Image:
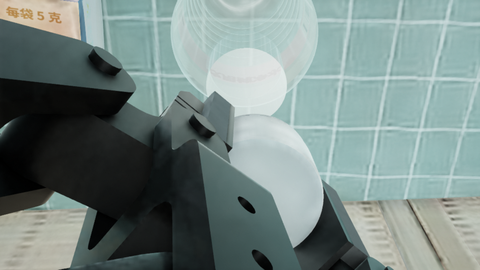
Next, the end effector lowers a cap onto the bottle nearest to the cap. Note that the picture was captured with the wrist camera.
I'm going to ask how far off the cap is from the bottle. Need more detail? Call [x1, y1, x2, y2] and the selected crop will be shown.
[140, 0, 380, 240]
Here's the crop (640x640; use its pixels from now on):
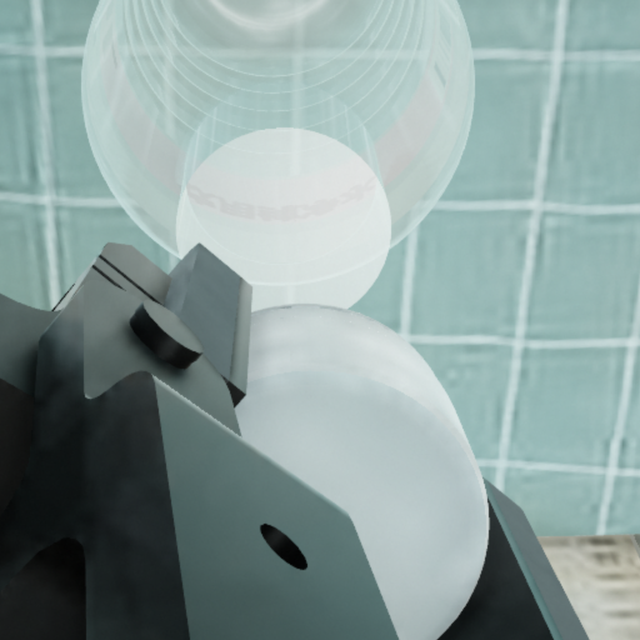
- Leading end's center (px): [302, 448]
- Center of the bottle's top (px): [283, 232]
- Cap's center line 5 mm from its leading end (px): [304, 467]
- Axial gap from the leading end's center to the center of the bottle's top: 31 mm
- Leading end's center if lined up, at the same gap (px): [288, 352]
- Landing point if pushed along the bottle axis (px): [295, 315]
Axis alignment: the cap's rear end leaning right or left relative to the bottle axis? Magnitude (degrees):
1 degree right
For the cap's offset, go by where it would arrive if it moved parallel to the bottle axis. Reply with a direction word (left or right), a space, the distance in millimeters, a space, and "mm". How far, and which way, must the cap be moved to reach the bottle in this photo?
left 1 mm
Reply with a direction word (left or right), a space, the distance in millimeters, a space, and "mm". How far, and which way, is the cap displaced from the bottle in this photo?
right 1 mm
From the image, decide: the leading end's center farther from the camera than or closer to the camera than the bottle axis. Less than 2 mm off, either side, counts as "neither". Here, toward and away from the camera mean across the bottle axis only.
Farther
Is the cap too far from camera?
Yes
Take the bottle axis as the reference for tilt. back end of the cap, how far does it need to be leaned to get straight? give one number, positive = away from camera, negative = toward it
+11°
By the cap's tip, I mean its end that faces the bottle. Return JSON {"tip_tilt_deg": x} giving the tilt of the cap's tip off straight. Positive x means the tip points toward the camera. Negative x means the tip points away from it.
{"tip_tilt_deg": -11}
